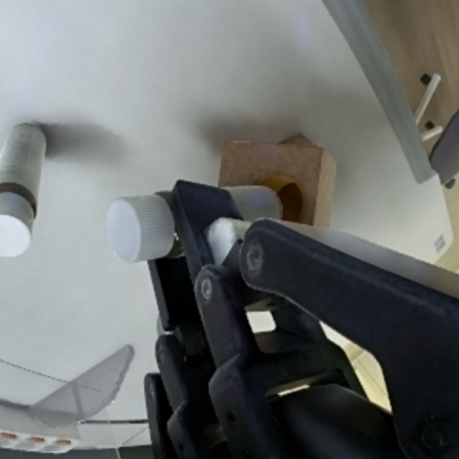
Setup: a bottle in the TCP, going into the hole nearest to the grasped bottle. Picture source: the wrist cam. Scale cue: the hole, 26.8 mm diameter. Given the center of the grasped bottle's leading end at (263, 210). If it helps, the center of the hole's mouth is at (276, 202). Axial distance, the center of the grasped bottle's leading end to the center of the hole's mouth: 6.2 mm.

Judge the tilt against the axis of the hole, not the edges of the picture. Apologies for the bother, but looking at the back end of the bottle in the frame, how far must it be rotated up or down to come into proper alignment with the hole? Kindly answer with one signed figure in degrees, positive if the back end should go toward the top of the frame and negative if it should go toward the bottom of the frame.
+6°
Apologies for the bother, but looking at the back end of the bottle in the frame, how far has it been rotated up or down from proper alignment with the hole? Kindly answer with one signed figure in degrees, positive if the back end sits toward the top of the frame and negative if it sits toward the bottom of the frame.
-6°
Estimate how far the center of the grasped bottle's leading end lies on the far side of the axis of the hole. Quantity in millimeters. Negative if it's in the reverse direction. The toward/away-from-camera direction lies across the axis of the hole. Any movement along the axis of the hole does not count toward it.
+4.8
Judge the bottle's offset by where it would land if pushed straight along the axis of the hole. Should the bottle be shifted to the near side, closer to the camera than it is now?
Yes
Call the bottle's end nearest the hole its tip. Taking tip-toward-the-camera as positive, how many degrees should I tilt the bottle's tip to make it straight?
-15 degrees
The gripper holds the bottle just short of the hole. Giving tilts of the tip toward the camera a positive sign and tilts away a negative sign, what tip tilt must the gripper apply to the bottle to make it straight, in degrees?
-15°
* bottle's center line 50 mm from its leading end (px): (185, 221)
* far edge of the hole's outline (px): (251, 201)
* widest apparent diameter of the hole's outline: 54 px
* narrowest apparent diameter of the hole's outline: 51 px
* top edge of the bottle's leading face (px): (262, 186)
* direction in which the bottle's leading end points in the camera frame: [0.53, -0.06, 0.84]
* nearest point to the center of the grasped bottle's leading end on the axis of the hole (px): (272, 202)
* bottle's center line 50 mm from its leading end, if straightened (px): (213, 209)
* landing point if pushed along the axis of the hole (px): (267, 210)
